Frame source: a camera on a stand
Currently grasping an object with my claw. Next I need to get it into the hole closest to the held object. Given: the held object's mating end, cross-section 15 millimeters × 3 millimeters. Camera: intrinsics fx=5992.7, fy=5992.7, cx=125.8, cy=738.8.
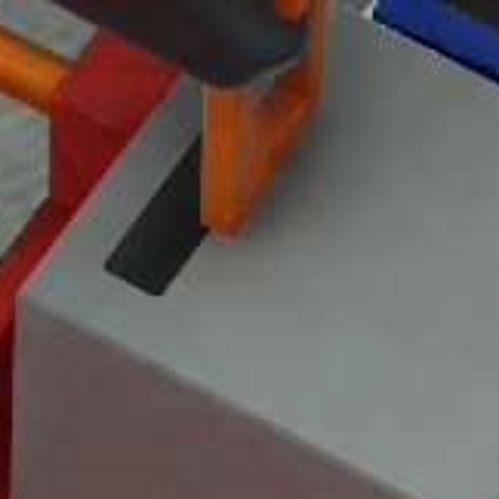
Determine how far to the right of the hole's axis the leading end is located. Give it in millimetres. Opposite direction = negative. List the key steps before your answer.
Leading end at (260, 161), hole at (188, 203)
Gap along the axis ≈ 0.9 mm
Pushed straight in, it lands at (259, 167)
Its miss has a component of 68.3 px right
Scale that way ≈ 13.25 px/mm
Offset = 68.3 / 13.25 = 5.2 mm
Answer: 5.2
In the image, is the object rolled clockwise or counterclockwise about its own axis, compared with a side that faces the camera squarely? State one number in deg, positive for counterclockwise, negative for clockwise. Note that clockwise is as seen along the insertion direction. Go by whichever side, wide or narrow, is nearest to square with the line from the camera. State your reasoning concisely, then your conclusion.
Across its leading end, its midline runs from (242, 153) to (278, 168)
Square to the camera, that would run from (240, 160) to (280, 161)
So it's rolled about 24° clockwise
Answer: -24
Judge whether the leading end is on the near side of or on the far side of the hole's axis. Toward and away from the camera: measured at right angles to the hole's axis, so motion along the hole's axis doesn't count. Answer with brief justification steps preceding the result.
Leading end at (260, 161), hole at (188, 203)
Gap along the axis ≈ 0.9 mm
Pushed straight in, it lands at (259, 167)
Its miss has a component of 41.1 px to the far side
Scale that way ≈ 10.95 px/mm
Offset = 41.1 / 10.95 = 3.8 mm
Answer: Far side
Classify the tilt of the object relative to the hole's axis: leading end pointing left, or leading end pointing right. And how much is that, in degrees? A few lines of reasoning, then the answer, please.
Leading end at (260, 161)
10 mm back along its center line: (264, 81)
If it were straight, that would be at (267, 83)
The difference has a component of 3.2 px left
At about 13.51 px/mm, that's 3.2 / 13.51 = 0.2 mm
Its upper end leans asin(0.2 / 10) = 1° that way, so its leading end points right
Answer: 1 degree right
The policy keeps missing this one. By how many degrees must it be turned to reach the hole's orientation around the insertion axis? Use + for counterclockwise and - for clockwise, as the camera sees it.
-4°
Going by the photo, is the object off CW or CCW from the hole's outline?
It's off 4° CCW.
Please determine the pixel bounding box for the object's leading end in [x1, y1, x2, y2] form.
[198, 82, 322, 240]
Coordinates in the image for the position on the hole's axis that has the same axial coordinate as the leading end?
(189, 196)
